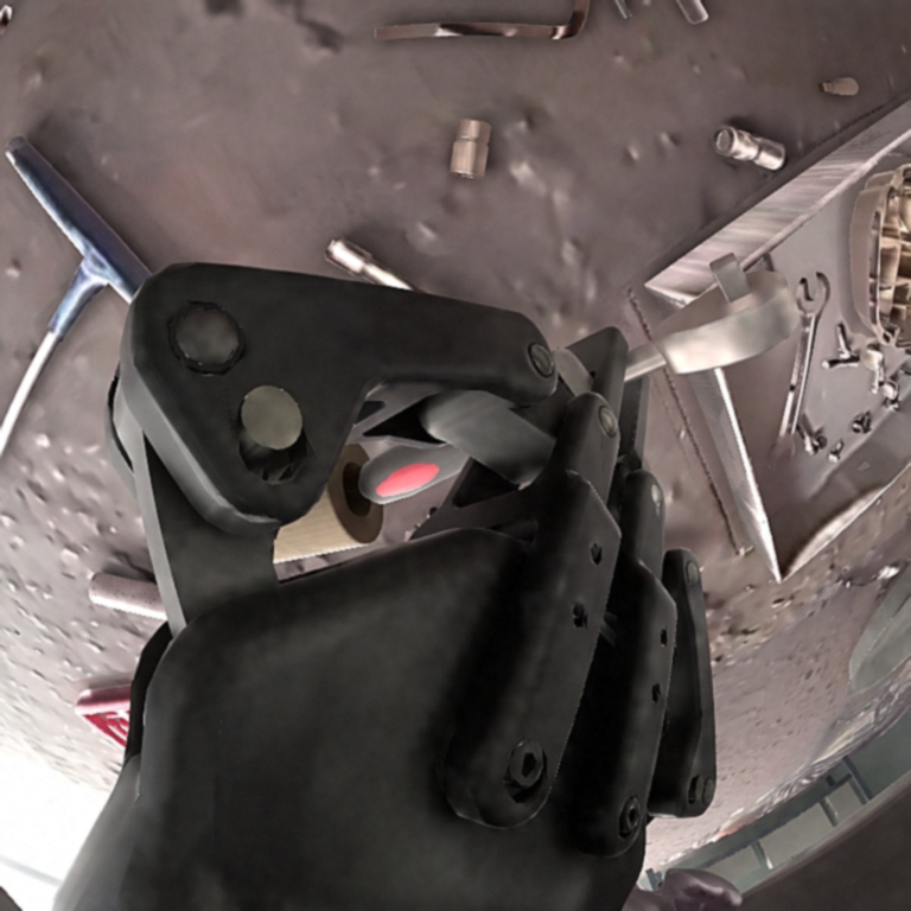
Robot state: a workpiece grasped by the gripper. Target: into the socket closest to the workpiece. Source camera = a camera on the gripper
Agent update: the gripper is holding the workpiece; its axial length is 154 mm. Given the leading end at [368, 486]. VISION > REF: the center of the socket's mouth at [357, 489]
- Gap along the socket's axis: 5 mm
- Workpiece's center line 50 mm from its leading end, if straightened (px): [491, 453]
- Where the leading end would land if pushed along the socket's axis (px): [357, 489]
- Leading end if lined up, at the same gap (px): [368, 486]

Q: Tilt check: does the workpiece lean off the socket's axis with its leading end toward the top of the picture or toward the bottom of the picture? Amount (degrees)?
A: Down, 6°

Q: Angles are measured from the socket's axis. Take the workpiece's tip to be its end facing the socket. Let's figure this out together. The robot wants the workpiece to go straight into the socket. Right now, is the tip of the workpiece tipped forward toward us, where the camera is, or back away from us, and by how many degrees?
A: Back away from us, 27 degrees.

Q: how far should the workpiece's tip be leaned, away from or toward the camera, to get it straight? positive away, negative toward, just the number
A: -27°
